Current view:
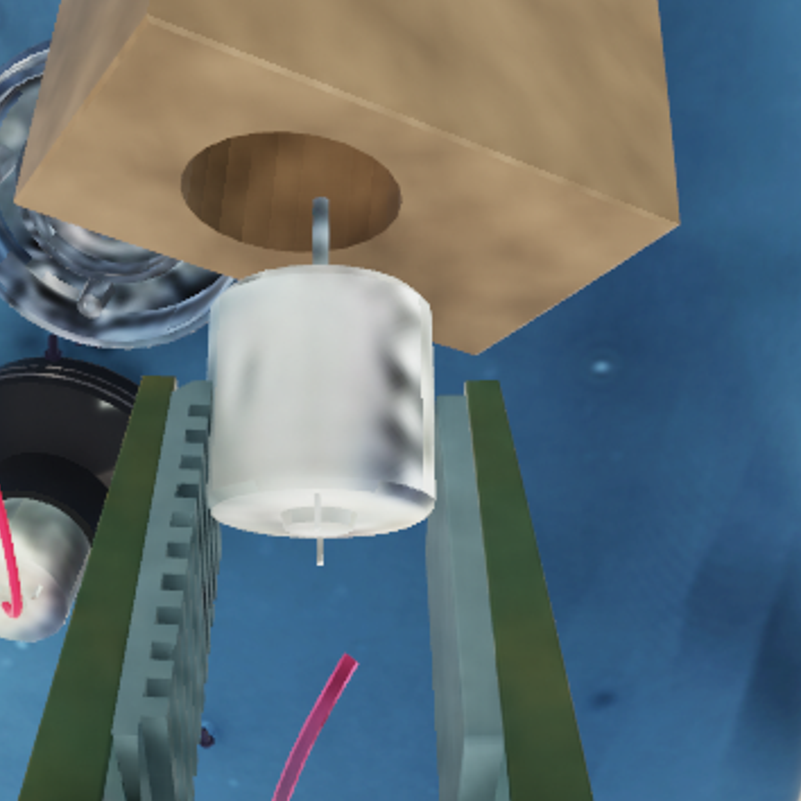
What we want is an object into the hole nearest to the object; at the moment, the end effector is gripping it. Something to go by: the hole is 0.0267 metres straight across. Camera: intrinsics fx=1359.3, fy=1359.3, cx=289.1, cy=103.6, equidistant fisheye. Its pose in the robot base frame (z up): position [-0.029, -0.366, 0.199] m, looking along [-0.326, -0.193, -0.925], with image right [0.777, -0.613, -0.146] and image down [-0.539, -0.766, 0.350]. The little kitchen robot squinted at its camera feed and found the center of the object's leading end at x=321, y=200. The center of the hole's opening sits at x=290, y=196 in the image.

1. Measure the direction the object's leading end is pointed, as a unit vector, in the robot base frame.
[0.31, 0.55, -0.77]

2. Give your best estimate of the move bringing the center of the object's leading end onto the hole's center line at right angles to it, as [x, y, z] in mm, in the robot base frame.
[-7.6, -2.4, -4.0]

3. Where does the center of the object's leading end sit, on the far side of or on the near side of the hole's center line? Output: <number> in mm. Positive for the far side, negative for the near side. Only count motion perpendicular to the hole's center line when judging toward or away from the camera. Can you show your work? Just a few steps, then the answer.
Leading end at x=321, y=200, hole at x=290, y=196
Gap along the axis ≈ 5.5 mm
Pushed straight in, it lands at x=324, y=160
Its miss has a component of 38.3 px to the near side
Scale that way ≈ 4.66 px/mm
Offset = 38.3 / 4.66 = 8.2 mm
Answer: -8.2

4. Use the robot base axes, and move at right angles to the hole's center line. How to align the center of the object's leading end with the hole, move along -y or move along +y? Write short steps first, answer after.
Move right ≈ -3.6 mm, along [0.73, -0.68, -0.10]
Move to the far side ≈ 8.2 mm, along [-0.61, -0.58, -0.53]
y: -3.6 × -0.68 + 8.2 × -0.58 = -2.3 mm
Answer: -y

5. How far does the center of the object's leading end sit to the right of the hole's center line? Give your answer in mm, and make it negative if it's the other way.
3.6

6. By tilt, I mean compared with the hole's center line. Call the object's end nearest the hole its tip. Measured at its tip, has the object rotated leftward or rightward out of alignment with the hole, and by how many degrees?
Leftward, 4°

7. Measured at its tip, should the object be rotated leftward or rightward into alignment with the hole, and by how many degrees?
Rightward, 4°

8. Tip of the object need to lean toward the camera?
No

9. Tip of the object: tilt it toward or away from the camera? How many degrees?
Away, 6°

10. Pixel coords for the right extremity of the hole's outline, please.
x=401, y=206

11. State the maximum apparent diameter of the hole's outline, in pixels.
223

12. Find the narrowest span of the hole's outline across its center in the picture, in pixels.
119

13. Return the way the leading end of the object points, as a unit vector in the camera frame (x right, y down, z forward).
[0.02, -0.86, 0.51]

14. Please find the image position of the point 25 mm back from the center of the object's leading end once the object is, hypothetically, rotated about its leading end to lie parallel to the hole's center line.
x=303, y=404
